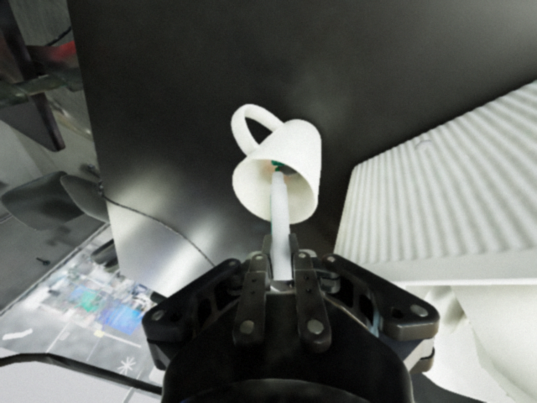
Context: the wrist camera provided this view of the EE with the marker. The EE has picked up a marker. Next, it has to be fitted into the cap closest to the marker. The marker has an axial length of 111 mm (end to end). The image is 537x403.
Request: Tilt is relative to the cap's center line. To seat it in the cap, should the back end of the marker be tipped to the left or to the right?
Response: left
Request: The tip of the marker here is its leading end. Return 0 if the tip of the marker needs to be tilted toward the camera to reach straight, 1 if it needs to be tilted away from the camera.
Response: 0
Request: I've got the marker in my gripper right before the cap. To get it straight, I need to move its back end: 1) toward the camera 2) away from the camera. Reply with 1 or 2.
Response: 2
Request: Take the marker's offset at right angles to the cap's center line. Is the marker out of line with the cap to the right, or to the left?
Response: left
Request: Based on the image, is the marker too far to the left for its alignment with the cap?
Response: Yes
